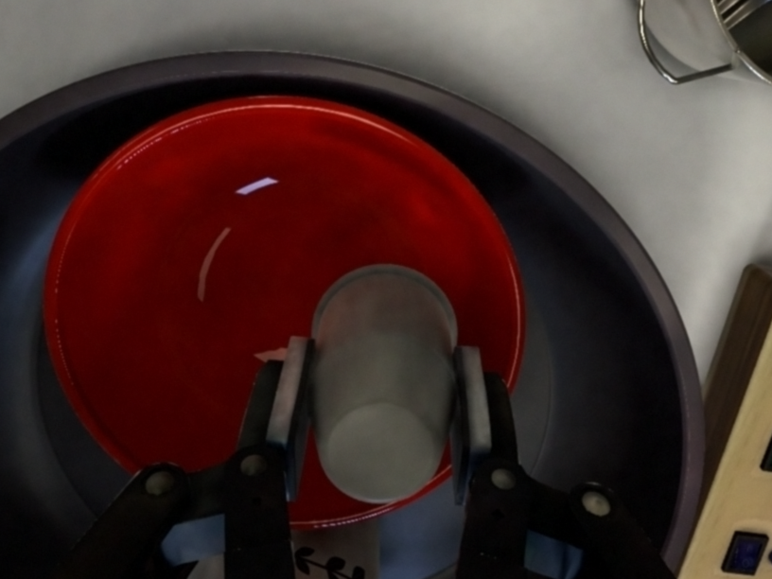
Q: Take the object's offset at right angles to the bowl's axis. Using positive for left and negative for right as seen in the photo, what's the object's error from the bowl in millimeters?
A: -31.7 mm

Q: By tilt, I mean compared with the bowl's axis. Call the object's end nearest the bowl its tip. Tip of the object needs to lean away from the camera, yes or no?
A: No

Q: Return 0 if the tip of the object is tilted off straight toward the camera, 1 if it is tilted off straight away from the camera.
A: 1

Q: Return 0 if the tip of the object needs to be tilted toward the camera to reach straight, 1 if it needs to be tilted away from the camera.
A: 0

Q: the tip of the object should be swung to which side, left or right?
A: left

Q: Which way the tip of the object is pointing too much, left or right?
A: It points too much to the right.

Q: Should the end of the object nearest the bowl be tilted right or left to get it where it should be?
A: left

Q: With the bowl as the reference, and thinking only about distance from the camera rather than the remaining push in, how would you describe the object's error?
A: Closer to the camera than the target

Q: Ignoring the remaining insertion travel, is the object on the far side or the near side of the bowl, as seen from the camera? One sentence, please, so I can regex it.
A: It is on the near side.

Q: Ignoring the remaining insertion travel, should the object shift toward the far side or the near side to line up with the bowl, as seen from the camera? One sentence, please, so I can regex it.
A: It should shift toward the far side.
